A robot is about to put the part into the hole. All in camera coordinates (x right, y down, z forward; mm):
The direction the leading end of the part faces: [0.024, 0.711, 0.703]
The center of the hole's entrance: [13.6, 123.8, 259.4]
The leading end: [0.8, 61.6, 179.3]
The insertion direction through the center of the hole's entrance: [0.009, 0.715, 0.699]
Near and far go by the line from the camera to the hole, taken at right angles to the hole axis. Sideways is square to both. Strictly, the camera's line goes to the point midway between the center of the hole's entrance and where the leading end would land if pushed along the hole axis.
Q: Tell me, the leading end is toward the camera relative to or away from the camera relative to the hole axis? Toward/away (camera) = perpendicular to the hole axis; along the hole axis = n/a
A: toward
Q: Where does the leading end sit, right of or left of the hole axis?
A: left
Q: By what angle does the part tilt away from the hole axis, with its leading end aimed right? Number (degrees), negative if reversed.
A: +1
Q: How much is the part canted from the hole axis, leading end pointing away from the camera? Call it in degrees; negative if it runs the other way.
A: 0
